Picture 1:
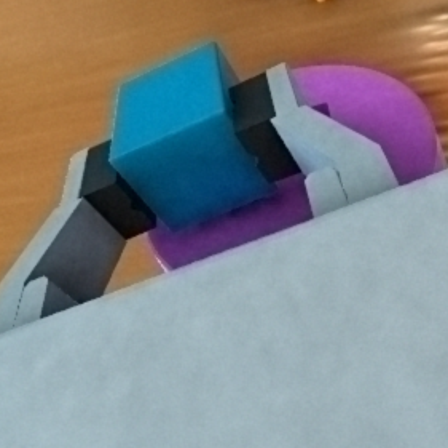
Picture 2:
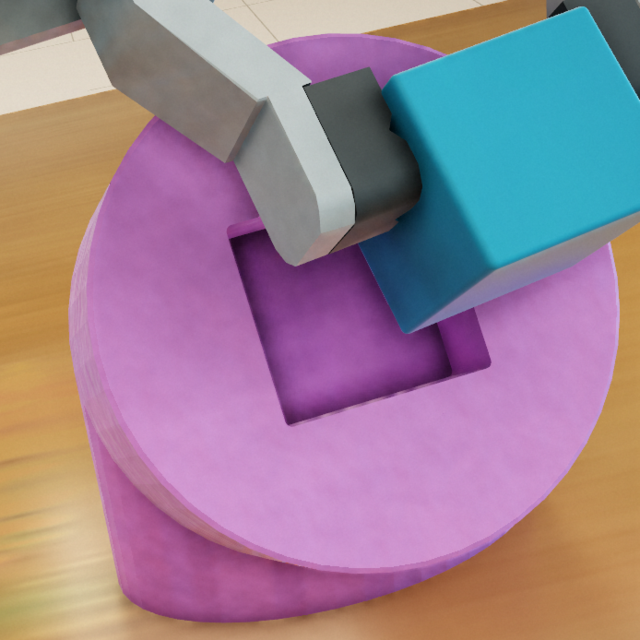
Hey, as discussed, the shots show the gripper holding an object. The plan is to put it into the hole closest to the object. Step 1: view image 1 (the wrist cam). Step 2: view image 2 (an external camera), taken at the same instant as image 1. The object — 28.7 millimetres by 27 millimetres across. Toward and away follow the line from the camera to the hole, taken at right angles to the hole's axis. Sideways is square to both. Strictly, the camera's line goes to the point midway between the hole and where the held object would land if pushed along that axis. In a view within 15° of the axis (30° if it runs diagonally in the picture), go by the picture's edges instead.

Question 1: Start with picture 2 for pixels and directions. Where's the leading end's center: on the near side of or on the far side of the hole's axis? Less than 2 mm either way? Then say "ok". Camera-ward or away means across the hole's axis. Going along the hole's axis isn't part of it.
far side

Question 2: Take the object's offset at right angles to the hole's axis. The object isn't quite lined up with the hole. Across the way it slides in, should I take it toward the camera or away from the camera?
toward

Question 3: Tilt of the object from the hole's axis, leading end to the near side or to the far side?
near side

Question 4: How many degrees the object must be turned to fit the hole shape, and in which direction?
6° clockwise

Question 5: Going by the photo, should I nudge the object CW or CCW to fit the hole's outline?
Nudge it 6° CW.

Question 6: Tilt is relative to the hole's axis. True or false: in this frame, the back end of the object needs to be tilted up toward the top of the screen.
False

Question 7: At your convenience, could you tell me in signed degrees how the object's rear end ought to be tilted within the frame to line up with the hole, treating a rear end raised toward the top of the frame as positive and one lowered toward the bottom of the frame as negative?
-8°

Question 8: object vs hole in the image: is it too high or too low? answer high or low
high

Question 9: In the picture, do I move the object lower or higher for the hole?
Move it lower in the picture.

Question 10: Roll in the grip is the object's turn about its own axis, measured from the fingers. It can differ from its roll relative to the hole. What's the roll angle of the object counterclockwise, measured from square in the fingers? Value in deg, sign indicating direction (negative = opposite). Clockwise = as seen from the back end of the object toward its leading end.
+1

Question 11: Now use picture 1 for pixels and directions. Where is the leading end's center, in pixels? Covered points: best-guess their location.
x=219, y=170

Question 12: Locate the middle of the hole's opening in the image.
x=276, y=152

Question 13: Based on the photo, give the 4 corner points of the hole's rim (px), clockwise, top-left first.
x=224, y=132, x=327, y=101, x=344, y=178, x=217, y=211

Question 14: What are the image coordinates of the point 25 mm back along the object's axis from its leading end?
x=172, y=106

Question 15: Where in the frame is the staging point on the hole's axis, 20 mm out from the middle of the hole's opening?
x=248, y=93

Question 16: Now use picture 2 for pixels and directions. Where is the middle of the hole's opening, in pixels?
x=359, y=296

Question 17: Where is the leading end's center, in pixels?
x=446, y=218

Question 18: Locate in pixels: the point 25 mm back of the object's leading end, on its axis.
x=527, y=144

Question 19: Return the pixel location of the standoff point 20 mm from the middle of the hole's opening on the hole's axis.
x=411, y=272

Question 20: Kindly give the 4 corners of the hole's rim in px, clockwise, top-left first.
x=224, y=226, x=429, y=169, x=493, y=366, x=287, y=428

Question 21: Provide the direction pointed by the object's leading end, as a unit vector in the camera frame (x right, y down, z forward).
[-0.09, 0.25, 0.96]

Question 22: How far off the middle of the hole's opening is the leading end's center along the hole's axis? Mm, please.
5.0 mm

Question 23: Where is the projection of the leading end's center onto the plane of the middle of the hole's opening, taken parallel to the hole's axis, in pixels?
x=432, y=225

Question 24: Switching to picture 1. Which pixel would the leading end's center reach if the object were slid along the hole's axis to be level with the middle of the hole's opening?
x=227, y=184
